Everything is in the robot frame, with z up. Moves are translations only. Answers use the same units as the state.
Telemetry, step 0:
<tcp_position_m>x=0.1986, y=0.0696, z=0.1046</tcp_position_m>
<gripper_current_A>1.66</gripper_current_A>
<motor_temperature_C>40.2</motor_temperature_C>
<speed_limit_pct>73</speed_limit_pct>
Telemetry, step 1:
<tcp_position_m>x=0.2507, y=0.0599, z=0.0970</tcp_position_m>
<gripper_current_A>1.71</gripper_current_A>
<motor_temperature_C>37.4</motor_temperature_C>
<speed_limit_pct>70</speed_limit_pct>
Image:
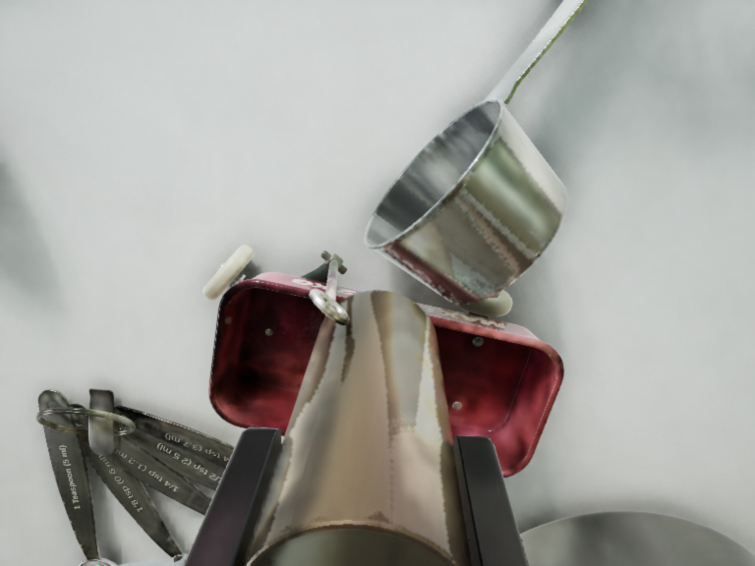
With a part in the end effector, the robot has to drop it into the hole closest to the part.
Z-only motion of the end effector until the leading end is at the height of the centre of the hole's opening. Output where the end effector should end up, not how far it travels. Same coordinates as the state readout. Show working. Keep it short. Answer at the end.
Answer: Now at x=0.2507, y=0.0599, z=0.0970
Move by x=0.0000, y=0.0000, z=-0.0017
x: 0.2507 + 0.0000 = 0.2507
y: 0.0599 + 0.0000 = 0.0599
z: 0.0970 - 0.0017 = 0.0953
=> x=0.2507, y=0.0599, z=0.0953

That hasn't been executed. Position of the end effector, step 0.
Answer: x=0.1986, y=0.0696, z=0.1046
